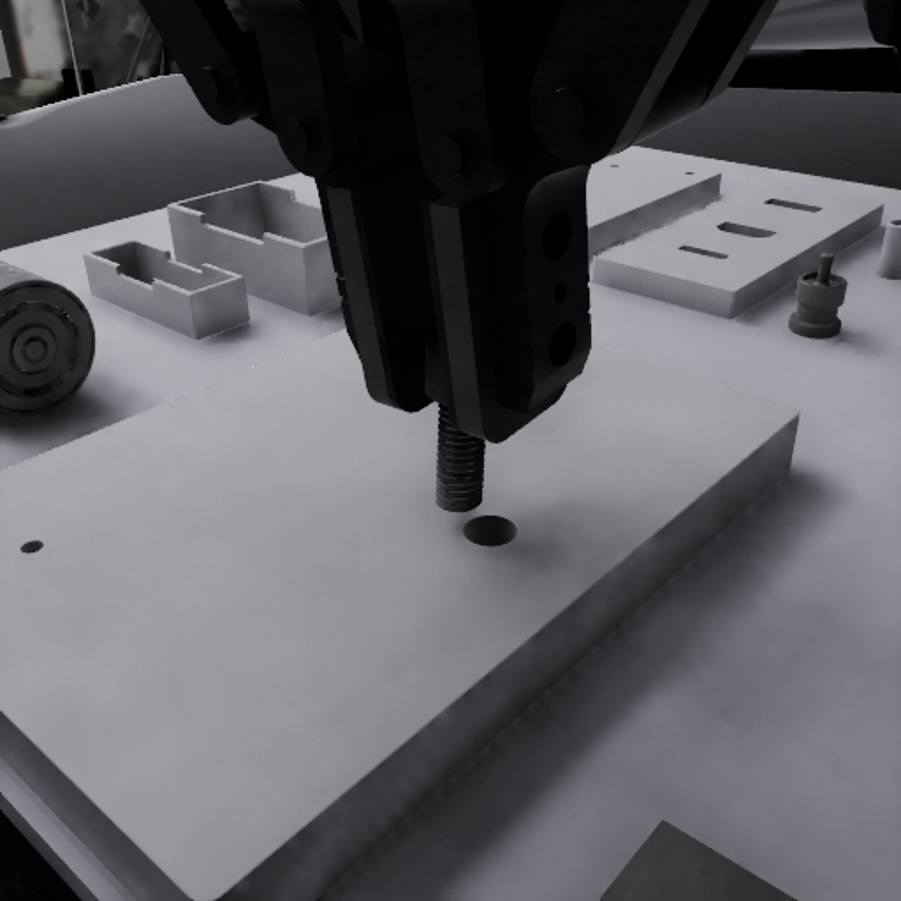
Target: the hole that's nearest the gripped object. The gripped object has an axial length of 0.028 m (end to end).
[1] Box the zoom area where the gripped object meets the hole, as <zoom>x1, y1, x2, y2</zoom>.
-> <zoom>360, 400, 540, 580</zoom>
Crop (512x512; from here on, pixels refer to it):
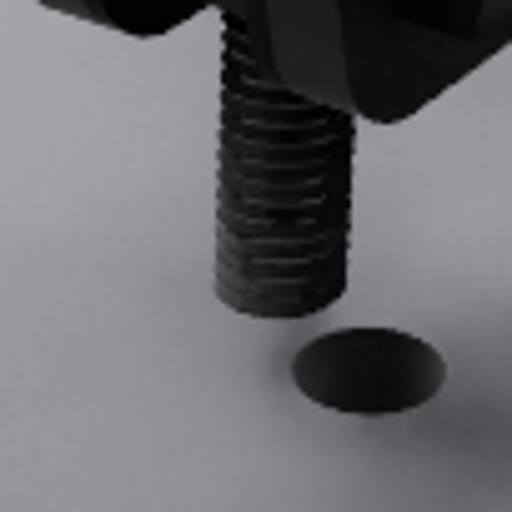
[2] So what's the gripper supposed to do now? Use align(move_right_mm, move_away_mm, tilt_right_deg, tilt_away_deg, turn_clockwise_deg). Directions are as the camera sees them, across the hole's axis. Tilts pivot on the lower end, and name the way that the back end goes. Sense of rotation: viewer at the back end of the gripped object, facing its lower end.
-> align(5.3, -2.6, -3, -4, 0)
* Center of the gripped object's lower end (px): (279, 289)
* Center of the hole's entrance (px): (369, 368)
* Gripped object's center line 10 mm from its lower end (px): (286, 139)
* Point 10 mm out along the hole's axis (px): (371, 226)
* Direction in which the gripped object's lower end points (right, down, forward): [-0.04, 0.90, 0.44]
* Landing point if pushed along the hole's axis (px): (280, 344)
